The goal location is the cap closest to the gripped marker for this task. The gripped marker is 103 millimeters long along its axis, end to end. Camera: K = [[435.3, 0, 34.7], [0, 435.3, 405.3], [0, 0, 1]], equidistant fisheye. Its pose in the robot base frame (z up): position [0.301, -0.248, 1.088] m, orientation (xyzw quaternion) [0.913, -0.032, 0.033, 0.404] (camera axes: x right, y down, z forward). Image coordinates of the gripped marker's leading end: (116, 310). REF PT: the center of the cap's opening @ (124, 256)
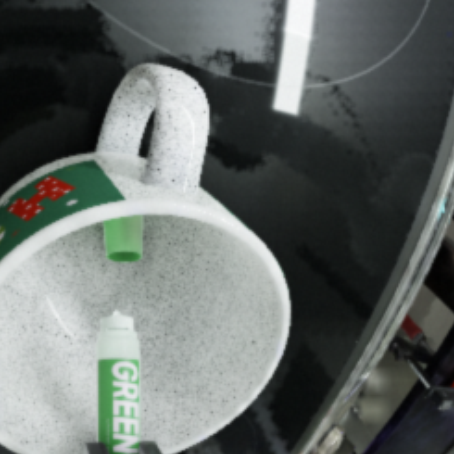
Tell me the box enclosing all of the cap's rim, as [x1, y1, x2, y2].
[107, 251, 140, 261]

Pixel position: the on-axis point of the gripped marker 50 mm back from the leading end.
(118, 432)

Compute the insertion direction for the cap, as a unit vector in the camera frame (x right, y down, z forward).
[0.02, -1.00, -0.01]

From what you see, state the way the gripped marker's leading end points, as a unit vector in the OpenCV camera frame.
[0.00, -1.00, 0.02]

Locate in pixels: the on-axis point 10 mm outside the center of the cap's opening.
(124, 278)

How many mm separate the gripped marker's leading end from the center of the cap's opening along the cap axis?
25 mm

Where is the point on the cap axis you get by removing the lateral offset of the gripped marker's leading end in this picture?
(125, 312)

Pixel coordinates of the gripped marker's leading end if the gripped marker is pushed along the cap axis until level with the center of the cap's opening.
(115, 253)

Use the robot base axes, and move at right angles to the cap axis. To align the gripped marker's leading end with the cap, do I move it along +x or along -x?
+x

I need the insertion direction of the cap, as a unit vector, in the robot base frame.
[0.10, 0.68, -0.73]

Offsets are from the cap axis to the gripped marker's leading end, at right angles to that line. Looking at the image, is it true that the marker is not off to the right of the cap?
Yes

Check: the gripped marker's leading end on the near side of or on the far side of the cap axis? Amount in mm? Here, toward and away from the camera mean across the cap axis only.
Unclear from this view: probably between 6 mm to the near side and 5 mm to the far side. I'd look again from closer, or from another side.

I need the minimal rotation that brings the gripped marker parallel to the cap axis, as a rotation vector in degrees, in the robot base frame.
[2, -1, -1]
